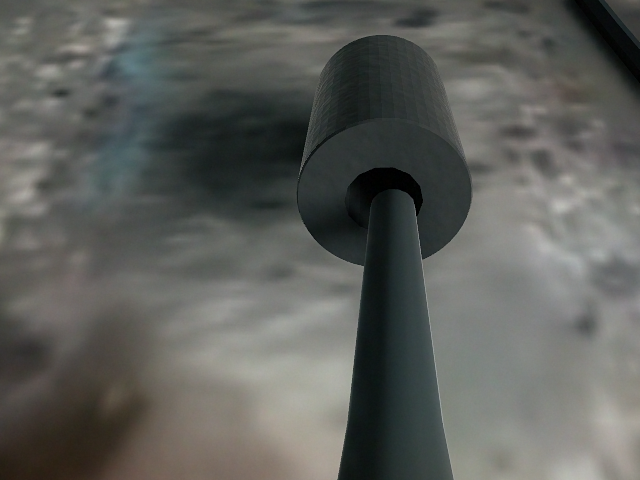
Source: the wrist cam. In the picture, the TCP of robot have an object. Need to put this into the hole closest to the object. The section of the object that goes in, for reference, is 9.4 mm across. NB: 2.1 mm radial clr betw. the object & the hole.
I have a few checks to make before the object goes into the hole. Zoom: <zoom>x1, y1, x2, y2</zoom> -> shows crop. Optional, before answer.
<zoom>260, 130, 470, 340</zoom>
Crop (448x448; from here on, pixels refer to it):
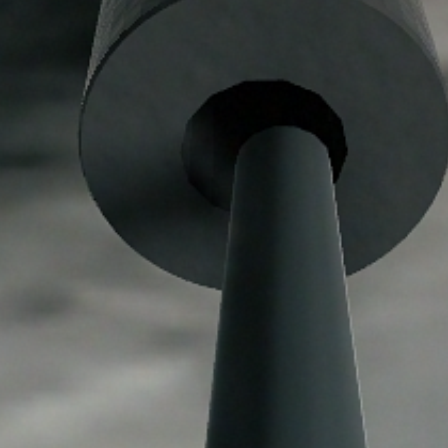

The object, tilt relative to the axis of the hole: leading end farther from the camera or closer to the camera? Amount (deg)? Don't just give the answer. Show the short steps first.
If it were straight, the object would be seen about 33° from end-on
It's seen about 36° from end-on
Its back end leans 36 - 33 = 3° farther from the camera, so its leading end points closer to the camera
Answer: Closer, 3 degrees

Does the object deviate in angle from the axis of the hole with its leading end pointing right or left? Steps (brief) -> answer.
Leading end at [282, 164]
20 mm back along its center line: [285, 340]
If it were straight, that would be at [293, 326]
The difference has a component of 9.6 px left
At about 14.96 px/mm, that's 9.6 / 14.96 = 0.6 mm
Its back end leans asin(0.6 / 20) = 2° that way, so its leading end points right
Answer: Right

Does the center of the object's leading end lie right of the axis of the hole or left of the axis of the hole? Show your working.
Leading end at [282, 164], hole at [263, 151]
Gap along the axis ≈ 1.4 mm
Pushed straight in, it lands at [282, 155]
Its miss has a component of 18.6 px right
Scale that way ≈ 12.37 px/mm
Offset = 18.6 / 12.37 = 1.5 mm
Answer: Right

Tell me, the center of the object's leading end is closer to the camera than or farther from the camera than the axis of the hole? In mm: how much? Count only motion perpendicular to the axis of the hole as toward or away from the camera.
Farther, 0.5 mm
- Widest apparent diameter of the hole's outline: 167 px
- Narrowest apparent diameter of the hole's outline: 138 px
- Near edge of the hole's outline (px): [258, 78]
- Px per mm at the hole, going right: 12.4
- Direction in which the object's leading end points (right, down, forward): [0.09, -0.64, 0.76]
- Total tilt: 4 degrees
